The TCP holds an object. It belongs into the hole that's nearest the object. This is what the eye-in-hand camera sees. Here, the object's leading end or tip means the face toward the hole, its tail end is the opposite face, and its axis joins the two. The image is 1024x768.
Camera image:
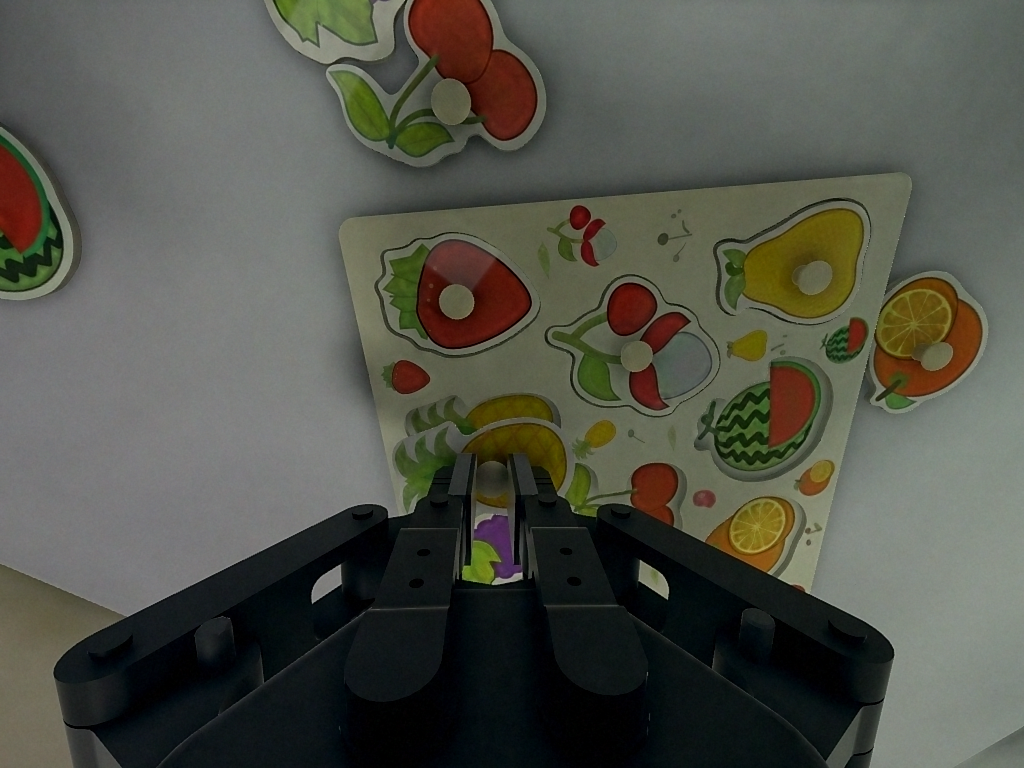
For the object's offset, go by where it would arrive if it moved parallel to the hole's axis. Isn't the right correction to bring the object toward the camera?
No
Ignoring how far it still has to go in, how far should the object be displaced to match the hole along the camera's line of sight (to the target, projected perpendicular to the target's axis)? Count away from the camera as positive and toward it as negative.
+2.0 mm
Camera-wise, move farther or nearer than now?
Farther
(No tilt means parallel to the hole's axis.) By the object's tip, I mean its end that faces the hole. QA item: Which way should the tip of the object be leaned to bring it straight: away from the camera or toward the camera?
The tip should be leaned 23° toward the camera.
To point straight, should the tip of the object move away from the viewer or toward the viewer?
toward
